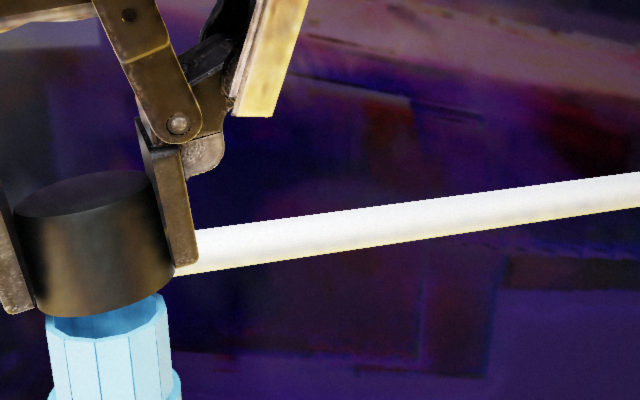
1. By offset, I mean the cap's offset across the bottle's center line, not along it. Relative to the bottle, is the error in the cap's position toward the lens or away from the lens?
Away from the lens

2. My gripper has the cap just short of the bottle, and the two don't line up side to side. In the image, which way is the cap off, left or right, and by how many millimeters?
Right, 1.2 mm

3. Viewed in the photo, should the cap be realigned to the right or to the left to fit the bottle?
Left

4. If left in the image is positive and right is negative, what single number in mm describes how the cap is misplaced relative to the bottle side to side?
-1.2 mm

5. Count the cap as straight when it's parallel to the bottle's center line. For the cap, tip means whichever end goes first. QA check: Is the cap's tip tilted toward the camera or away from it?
The tip is tilted 4° toward the camera.

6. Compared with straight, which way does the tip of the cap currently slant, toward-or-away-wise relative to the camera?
Toward the camera

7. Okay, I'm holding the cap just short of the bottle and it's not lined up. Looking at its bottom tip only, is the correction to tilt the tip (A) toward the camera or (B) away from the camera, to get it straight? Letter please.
B

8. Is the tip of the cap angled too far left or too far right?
Too far right

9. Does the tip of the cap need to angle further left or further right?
Further left
